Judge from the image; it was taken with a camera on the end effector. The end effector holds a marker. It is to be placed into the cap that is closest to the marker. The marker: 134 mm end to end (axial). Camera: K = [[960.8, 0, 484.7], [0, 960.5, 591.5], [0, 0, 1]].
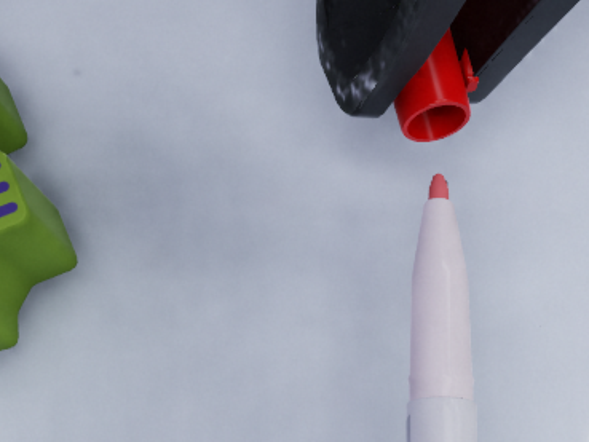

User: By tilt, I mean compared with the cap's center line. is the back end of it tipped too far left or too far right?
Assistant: left
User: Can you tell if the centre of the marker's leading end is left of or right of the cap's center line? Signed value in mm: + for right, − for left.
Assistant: -1.6
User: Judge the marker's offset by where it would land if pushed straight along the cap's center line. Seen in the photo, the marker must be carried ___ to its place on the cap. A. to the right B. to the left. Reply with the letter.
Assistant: A
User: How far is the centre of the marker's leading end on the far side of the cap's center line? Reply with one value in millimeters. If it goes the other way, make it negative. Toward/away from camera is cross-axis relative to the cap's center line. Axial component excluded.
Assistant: -2.9
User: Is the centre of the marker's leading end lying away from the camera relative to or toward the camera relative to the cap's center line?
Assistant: Toward
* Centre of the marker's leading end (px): (438, 174)
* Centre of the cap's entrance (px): (436, 122)
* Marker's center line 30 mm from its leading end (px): (441, 384)
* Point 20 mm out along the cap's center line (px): (472, 254)
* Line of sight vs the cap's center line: 63°
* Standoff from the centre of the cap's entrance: 8.6 mm
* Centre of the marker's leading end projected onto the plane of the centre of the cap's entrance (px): (423, 116)
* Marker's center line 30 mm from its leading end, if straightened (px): (494, 377)
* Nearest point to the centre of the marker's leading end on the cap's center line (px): (452, 179)
